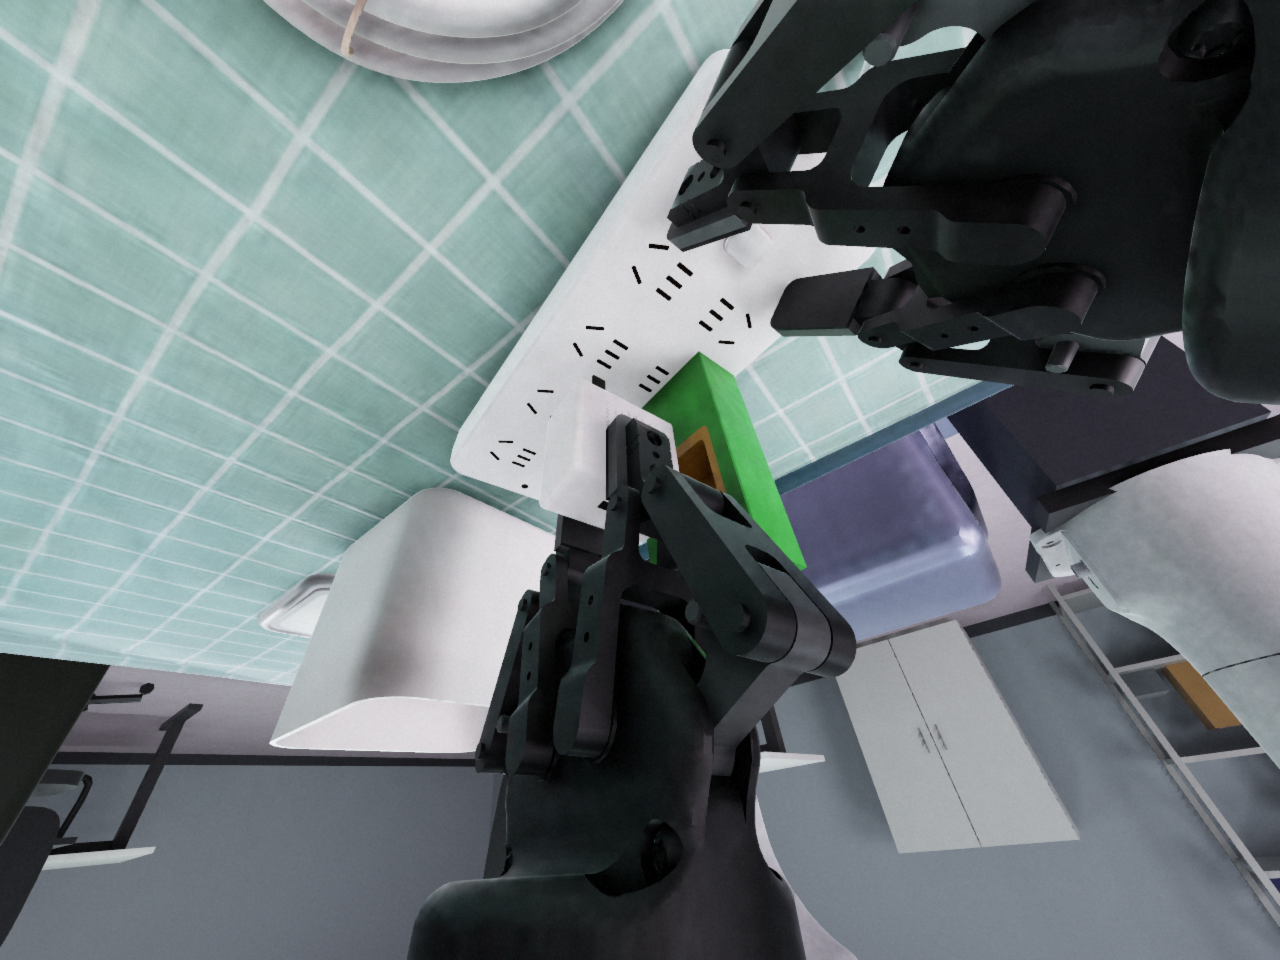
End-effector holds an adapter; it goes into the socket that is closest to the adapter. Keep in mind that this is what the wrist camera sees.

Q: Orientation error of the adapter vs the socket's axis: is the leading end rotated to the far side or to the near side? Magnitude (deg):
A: near side, 5°

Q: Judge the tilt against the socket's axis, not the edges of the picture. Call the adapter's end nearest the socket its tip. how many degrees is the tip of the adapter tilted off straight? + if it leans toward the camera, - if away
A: +5°

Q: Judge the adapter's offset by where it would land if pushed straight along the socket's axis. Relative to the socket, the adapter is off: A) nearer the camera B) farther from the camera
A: B

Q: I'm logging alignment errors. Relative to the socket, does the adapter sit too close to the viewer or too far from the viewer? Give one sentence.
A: It sits too far from the viewer.
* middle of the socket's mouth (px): [688, 503]
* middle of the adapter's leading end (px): [659, 482]
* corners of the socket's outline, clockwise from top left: [656, 475], [702, 437], [730, 538], [673, 574]
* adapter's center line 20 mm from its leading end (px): [620, 465]
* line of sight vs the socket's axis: 50°
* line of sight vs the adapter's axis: 59°
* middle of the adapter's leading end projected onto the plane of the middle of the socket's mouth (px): [667, 485]
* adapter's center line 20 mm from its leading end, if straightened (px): [622, 465]
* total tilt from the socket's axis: 5°
